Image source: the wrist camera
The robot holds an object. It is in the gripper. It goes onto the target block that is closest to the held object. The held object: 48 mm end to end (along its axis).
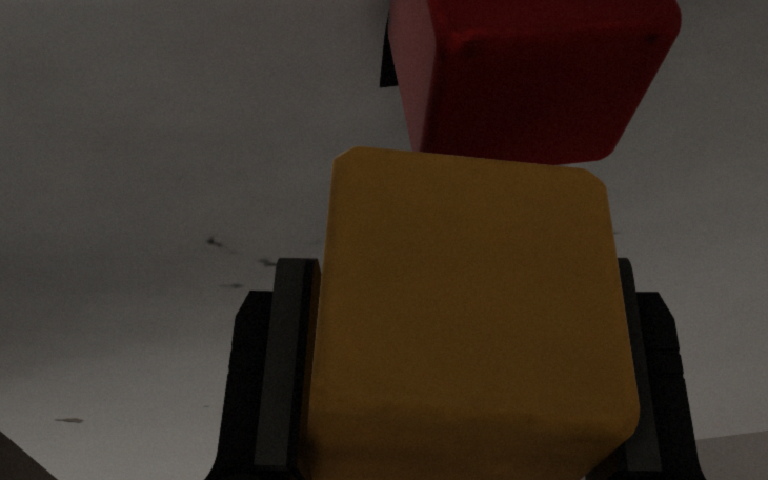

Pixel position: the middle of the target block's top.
[538, 112]
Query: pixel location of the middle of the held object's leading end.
[447, 228]
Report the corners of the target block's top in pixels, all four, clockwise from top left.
[442, 44], [690, 22], [610, 162], [418, 183]
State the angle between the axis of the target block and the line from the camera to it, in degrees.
56.4°
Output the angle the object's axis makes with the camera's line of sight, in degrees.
55.3°
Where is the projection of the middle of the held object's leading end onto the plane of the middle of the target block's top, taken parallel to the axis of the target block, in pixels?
[426, 132]
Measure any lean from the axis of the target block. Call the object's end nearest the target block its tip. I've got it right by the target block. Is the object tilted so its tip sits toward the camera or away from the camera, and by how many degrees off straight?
Tip away from the camera, 8.9°
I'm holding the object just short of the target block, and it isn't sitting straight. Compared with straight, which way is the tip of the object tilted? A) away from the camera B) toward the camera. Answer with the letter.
A
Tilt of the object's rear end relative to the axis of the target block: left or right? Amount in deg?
left, 9.0°
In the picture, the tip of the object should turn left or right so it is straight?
left
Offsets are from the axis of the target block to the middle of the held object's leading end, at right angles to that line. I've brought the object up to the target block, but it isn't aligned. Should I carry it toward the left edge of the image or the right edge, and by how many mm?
The right edge, 23.7 mm
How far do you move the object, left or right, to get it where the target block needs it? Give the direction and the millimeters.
23.7 mm right
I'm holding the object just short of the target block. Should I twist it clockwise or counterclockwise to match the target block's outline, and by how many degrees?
Counterclockwise, 3.8 degrees.
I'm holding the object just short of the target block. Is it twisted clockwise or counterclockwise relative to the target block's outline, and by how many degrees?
Clockwise, 3.8 degrees.
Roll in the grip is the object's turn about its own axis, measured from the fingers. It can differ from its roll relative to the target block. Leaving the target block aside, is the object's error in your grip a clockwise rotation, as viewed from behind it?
Yes
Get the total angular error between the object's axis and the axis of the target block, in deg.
12.7°
